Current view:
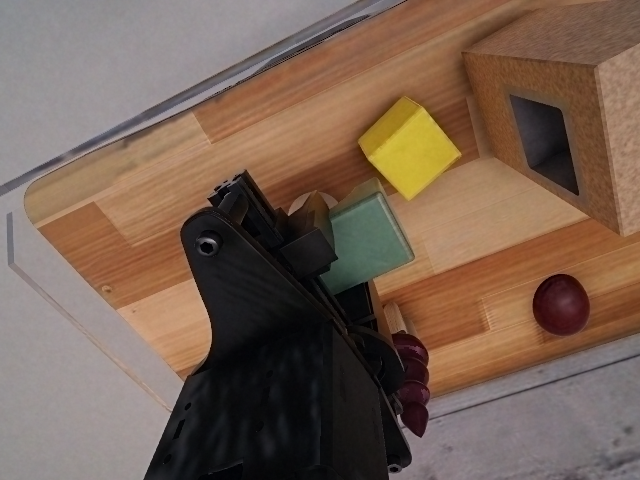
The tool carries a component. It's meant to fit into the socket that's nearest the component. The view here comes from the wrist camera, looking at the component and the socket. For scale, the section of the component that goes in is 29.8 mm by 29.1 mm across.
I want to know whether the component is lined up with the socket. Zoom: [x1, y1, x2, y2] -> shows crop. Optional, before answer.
[270, 0, 640, 370]
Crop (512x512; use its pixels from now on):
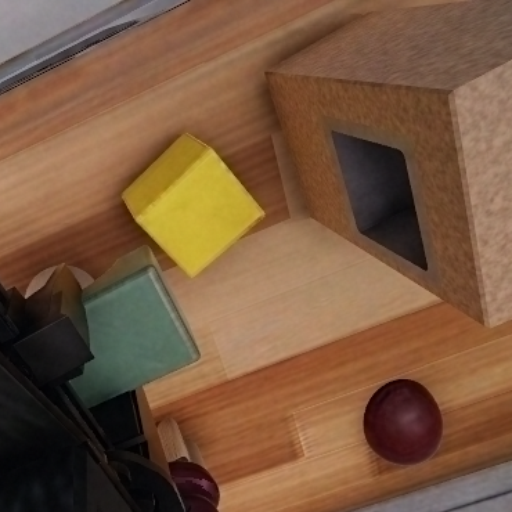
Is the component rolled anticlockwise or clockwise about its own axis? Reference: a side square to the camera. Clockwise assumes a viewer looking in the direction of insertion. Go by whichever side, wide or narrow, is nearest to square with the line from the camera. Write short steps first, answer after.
Across its leading end, its midline runs from (150, 251) to (196, 340)
Square to the camera, that would run from (150, 250) to (197, 344)
So it's rolled about 18° clockwise
Answer: Clockwise
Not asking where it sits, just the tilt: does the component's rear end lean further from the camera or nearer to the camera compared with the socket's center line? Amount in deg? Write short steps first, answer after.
If it were straight, the component would be seen about 89° from end-on
It's seen about 92° from end-on
Its rear end leans 92 - 89 = 3° further from the camera, so its leading end points nearer to the camera
Answer: 3 degrees further
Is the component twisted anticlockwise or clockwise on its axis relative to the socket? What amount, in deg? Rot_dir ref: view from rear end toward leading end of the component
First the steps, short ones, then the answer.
Across its leading end, its midline runs from (150, 251) to (196, 340)
Matched to the socket, that would run from (151, 255) to (194, 336)
So it's rolled about 11° anticlockwise
Answer: 11 degrees anticlockwise
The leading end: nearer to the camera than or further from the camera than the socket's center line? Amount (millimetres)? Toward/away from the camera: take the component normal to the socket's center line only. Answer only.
4.0 mm further
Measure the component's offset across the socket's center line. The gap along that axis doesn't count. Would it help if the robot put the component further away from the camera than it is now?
No
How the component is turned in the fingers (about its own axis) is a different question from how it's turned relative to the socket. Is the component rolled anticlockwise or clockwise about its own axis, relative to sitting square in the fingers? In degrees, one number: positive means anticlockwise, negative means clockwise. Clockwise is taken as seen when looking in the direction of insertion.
+9
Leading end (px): (173, 297)
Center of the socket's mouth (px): (377, 197)
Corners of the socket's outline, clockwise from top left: (330, 129), (403, 150), (429, 273), (358, 231)
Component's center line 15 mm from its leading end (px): (126, 320)
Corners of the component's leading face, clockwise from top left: (147, 242), (189, 324), (203, 360), (153, 263)
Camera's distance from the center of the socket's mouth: 15.5 cm
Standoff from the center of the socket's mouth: 56.3 mm
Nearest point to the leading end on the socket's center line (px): (174, 298)
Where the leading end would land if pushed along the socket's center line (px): (370, 199)
